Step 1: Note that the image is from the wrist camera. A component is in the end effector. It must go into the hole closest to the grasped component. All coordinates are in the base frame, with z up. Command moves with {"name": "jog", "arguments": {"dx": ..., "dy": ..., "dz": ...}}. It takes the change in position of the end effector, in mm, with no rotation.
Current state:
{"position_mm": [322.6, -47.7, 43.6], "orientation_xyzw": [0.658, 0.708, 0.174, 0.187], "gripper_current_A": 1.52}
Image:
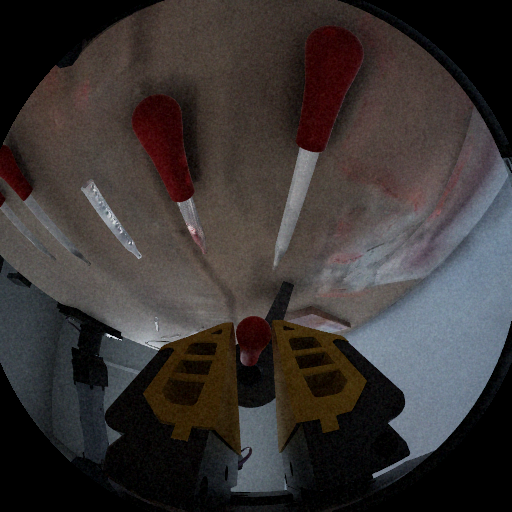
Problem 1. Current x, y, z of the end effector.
[322.6, -47.7, 43.6]

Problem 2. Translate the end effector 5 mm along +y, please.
{"name": "jog", "arguments": {"dx": 0.0, "dy": 5.0, "dz": 0.0}}
